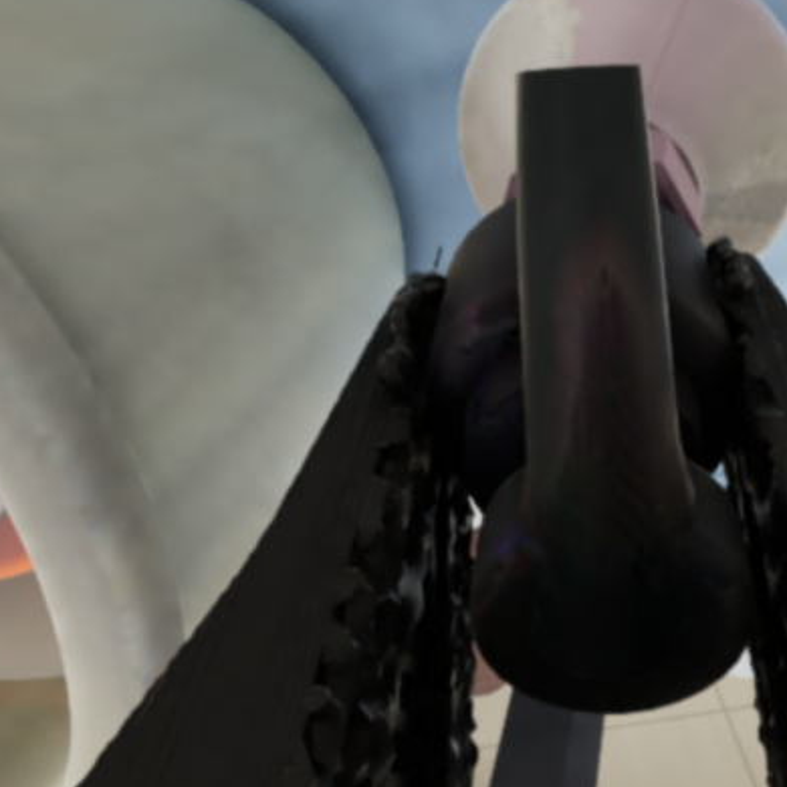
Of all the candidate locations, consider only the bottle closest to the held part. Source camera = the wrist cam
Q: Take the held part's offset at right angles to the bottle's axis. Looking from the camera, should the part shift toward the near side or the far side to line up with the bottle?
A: Near side

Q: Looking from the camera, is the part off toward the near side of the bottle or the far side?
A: Far side

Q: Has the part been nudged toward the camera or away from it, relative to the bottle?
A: Away from it

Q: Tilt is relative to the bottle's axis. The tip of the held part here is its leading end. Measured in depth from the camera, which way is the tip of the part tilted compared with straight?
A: Toward the camera

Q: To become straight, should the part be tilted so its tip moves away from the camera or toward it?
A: It should be tilted so its tip moves away from the camera.

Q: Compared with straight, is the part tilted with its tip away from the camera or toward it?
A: It's tilted with its tip toward the camera.

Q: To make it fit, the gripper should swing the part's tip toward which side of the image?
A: Right

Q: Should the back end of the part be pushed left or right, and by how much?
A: Left, 9.4°

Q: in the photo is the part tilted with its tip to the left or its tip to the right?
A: left
